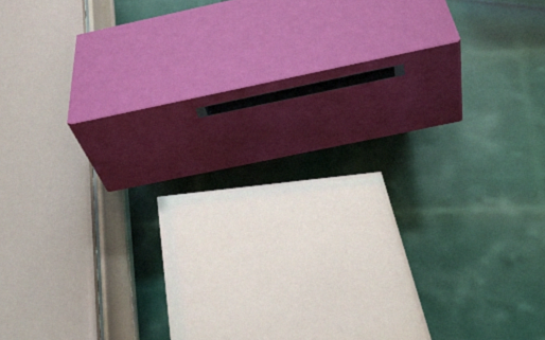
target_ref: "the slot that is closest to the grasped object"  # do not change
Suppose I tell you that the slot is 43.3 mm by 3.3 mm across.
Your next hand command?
Tilt the grasped object's tail end 4° left and 3° toward the camera, pivoting on its leading end. Turn it 11° counterclockwise, as seen from its tail end. Move the grasped object 8.8 mm right and 8.4 mm away from the camera. Then push it straight in.
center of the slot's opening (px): (299, 91)
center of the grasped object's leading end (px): (269, 185)
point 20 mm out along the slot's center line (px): (310, 158)
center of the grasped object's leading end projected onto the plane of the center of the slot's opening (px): (255, 70)
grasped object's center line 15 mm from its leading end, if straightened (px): (276, 251)
